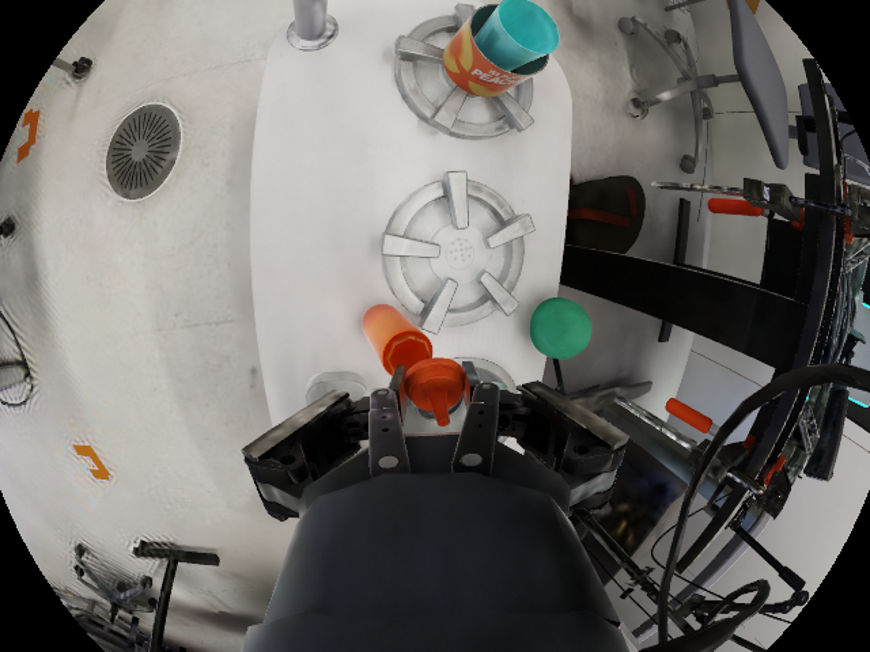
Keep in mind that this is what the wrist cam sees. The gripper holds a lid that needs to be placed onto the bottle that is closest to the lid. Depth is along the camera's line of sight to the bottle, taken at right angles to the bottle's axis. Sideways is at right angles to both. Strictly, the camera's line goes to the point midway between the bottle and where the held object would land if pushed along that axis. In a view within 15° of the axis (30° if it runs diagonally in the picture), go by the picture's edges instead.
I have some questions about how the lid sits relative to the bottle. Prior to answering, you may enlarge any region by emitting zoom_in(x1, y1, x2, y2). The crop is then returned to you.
zoom_in(340, 270, 500, 430)
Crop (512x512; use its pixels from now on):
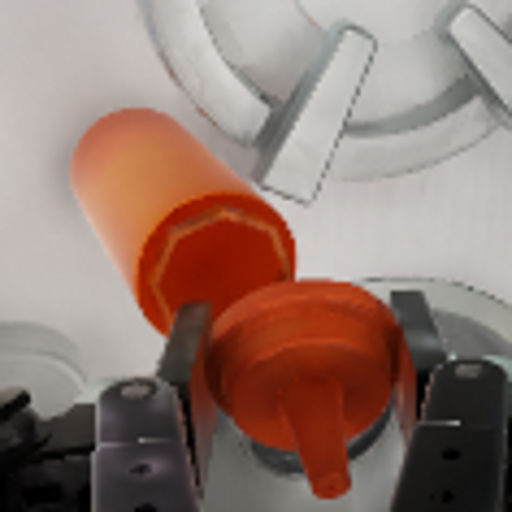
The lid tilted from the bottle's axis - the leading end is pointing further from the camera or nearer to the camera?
nearer
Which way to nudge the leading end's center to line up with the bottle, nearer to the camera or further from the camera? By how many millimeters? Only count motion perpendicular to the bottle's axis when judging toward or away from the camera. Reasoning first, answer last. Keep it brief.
Leading end at (302, 350), bottle at (223, 279)
Gap along the axis ≈ 30.9 mm
Pushed straight on, it lands at (255, 279)
Its miss has a component of 16.9 px further from the camera
Scale that way ≈ 4.38 px/mm
Offset = 16.9 / 4.38 = 3.9 mm
Answer: nearer, 3.9 mm
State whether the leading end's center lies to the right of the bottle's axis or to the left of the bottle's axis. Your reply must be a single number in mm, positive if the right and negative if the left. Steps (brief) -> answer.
Leading end at (302, 350), bottle at (223, 279)
Gap along the axis ≈ 30.9 mm
Pushed straight on, it lands at (255, 279)
Its miss has a component of 26.9 px to the right
Scale that way ≈ 4.97 px/mm
Offset = 26.9 / 4.97 = 5.4 mm
Answer: +5.4
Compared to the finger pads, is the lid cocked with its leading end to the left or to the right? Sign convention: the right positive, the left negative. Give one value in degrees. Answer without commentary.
-4
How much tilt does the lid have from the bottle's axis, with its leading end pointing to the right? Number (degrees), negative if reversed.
+18
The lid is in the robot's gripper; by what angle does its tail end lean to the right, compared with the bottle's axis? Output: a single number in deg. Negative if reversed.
-18
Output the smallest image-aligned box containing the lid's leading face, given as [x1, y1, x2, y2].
[202, 276, 401, 414]
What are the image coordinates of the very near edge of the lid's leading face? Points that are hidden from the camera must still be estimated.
(256, 286)
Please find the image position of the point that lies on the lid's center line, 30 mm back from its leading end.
(320, 487)
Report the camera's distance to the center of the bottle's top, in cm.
20.5 cm
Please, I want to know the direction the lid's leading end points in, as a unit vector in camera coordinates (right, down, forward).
[-0.09, -0.59, 0.80]
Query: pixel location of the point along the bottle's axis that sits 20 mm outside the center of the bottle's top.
(249, 323)
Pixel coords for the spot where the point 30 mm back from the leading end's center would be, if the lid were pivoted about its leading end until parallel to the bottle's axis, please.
(363, 441)
